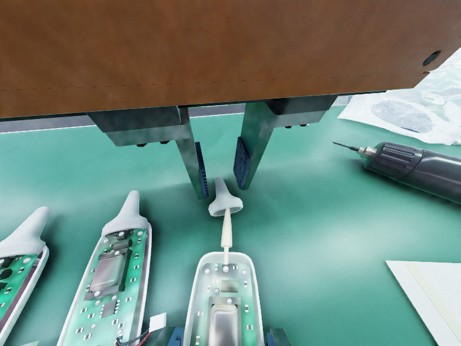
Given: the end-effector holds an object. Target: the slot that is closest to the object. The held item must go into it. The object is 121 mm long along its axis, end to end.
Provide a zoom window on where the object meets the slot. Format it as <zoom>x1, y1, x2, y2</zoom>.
<zoom>170, 160, 270, 260</zoom>
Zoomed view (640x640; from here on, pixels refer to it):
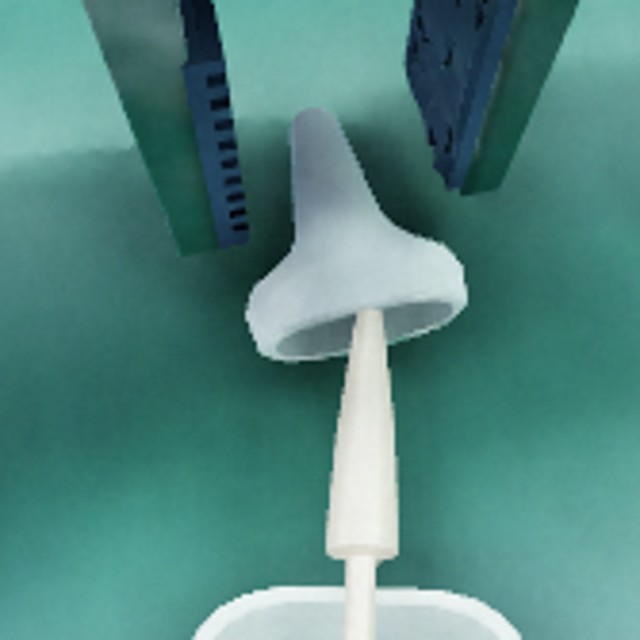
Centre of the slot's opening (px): (366, 328)
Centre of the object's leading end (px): (369, 313)
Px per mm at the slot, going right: 8.3
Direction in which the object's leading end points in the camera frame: [0.02, -0.75, 0.66]
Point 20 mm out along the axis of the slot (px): (410, 498)
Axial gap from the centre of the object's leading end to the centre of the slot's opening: 2 mm
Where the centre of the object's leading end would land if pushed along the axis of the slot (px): (365, 300)
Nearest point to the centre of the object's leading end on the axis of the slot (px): (369, 341)
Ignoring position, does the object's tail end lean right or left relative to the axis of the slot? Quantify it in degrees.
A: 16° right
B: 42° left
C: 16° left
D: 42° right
C
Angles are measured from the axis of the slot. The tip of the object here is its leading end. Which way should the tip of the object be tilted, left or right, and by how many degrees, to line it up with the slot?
Left, 16 degrees
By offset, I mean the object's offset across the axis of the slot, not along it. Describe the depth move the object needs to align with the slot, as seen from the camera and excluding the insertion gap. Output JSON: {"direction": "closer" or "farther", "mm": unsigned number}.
{"direction": "farther", "mm": 7}
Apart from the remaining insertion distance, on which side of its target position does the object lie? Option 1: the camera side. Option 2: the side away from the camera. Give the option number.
1
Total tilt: 16°
